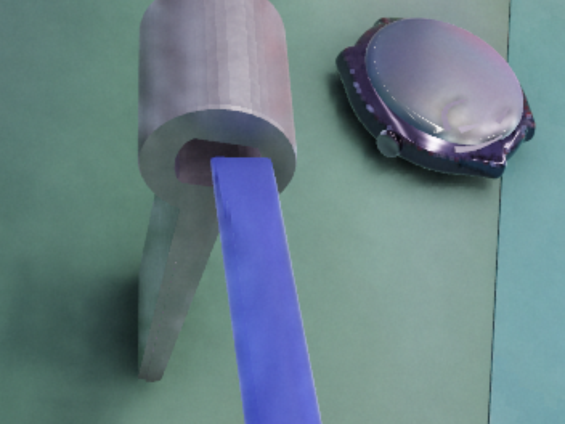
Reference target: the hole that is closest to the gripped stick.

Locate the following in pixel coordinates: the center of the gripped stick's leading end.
(240, 159)

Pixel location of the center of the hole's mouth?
(218, 165)

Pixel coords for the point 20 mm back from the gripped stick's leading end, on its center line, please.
(257, 263)

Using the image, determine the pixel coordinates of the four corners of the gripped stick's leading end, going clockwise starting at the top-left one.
(210, 155), (271, 155), (270, 162), (209, 162)

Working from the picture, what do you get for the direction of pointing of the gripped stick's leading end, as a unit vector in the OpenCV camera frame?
[-0.17, -0.77, 0.62]

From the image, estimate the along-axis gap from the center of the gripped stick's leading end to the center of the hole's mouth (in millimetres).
3

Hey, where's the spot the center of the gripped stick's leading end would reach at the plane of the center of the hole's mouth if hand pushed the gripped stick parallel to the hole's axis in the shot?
(239, 143)

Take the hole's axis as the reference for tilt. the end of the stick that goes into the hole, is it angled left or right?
left

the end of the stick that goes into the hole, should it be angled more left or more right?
right

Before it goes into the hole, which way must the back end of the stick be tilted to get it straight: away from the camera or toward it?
The back end must be tilted 8° away from the camera.

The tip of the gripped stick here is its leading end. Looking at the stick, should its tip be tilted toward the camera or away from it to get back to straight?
toward

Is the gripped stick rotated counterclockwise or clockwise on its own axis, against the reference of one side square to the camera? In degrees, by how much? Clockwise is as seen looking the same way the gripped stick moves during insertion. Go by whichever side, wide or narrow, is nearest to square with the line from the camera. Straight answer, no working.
11° clockwise

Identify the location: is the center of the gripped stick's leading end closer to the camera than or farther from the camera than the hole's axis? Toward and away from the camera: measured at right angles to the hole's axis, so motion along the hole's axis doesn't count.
Closer
